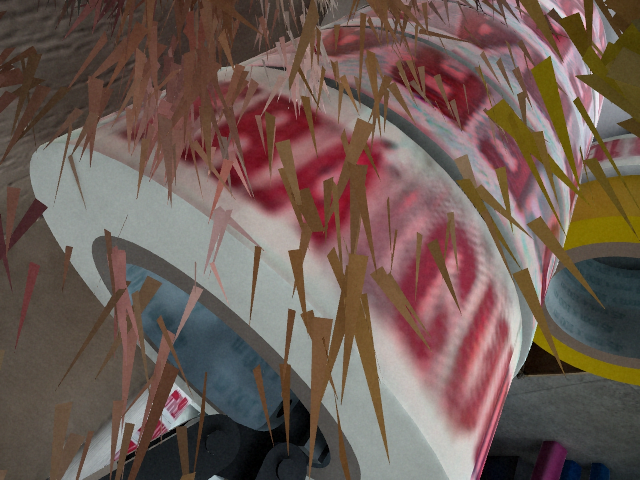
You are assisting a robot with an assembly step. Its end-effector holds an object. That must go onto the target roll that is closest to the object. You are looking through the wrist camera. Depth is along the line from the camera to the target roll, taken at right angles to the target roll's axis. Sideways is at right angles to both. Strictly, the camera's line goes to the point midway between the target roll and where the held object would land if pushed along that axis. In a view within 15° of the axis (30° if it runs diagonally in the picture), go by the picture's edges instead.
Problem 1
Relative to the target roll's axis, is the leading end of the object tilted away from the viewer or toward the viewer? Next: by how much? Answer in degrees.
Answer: 1.0 degrees toward
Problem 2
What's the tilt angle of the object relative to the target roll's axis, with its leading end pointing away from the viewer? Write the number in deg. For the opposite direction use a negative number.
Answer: -1.0
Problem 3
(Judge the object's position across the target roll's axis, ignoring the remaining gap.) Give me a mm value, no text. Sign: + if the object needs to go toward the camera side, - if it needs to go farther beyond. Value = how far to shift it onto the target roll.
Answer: -6.2
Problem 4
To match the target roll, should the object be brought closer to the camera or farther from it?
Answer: Farther
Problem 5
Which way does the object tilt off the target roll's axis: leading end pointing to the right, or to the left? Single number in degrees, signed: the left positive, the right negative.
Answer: -0.1
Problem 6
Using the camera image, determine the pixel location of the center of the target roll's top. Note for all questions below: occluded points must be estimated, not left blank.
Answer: (312, 272)
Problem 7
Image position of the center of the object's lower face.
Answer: (303, 274)
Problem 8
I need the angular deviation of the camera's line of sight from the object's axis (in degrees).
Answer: 59.9
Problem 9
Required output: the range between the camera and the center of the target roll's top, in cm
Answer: 14.2 cm
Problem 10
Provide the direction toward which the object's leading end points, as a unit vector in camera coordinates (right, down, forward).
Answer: [0.56, -0.59, 0.58]
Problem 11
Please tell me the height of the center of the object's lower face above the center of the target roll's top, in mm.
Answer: 7.1
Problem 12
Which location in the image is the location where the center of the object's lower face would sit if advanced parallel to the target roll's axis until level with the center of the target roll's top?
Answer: (314, 262)
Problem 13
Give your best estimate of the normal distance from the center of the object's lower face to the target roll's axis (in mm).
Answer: 6.4
